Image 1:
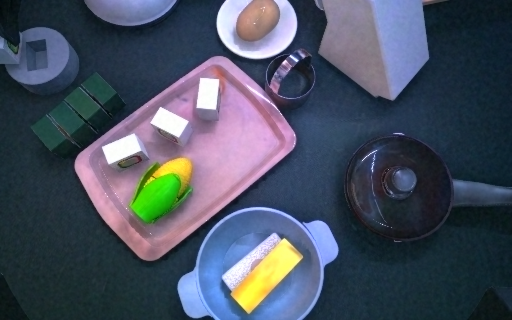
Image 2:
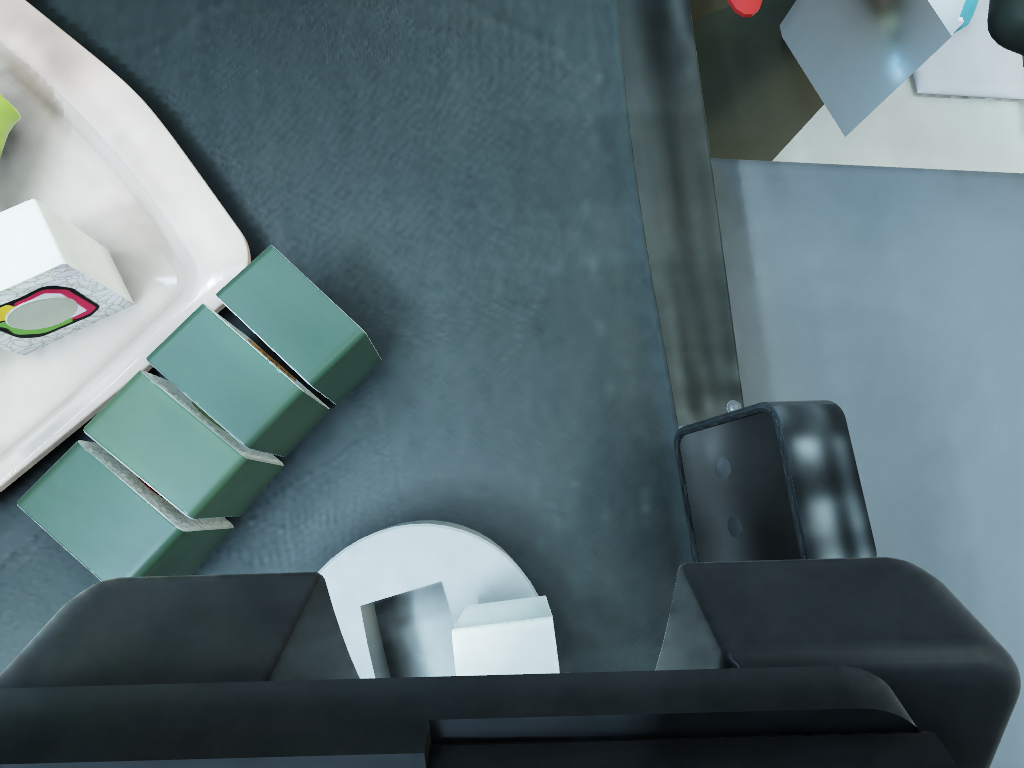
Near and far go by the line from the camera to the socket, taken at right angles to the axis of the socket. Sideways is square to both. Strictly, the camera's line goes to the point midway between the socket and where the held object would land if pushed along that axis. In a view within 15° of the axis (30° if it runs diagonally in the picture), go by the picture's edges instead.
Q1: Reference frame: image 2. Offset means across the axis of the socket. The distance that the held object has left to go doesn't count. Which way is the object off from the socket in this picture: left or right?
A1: right
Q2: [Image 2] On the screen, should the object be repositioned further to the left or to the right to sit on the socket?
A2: It should be repositioned further to the left.
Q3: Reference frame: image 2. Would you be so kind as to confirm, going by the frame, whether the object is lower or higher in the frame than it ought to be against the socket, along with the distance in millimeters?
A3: Lower, 0.9 mm
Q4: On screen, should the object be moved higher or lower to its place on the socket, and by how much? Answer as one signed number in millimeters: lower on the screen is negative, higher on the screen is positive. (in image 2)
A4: +0.9 mm
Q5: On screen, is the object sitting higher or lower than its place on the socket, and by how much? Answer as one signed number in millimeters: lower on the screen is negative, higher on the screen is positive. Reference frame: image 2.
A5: -0.9 mm
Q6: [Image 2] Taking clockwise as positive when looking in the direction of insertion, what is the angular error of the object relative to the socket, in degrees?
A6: 9°
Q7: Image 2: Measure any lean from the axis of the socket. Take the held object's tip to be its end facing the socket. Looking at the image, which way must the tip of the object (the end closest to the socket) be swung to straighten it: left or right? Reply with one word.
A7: left
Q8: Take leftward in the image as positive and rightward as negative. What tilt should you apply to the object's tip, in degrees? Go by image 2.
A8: 5°
